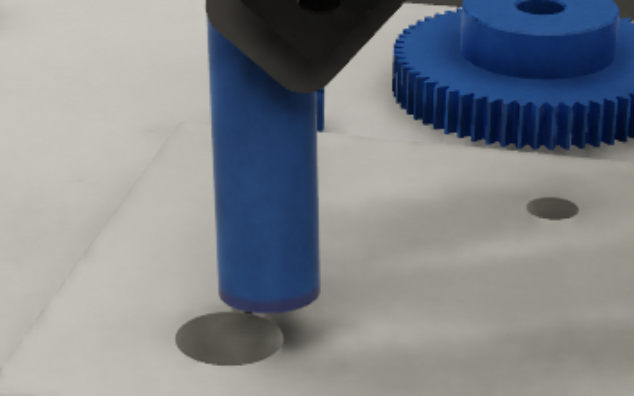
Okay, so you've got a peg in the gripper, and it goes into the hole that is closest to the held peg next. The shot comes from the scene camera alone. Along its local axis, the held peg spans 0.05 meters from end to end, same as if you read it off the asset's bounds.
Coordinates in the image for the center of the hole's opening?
(229, 337)
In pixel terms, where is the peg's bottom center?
(269, 294)
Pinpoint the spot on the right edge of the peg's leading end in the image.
(320, 293)
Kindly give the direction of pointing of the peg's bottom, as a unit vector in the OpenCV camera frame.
[0.05, 0.94, 0.33]
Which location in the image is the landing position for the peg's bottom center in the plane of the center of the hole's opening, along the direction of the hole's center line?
(269, 330)
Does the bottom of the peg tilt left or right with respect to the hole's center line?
Right
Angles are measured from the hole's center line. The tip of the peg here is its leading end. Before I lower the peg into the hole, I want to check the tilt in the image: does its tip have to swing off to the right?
No
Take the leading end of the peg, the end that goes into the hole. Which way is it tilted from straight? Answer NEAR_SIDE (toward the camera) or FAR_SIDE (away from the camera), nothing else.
NEAR_SIDE
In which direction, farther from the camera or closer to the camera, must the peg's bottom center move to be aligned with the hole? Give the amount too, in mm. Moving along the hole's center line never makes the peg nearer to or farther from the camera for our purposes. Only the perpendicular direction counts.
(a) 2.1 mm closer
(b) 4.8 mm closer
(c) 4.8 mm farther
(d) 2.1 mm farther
a
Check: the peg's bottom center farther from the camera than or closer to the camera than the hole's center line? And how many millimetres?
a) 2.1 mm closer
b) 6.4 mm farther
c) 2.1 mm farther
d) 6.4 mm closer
c
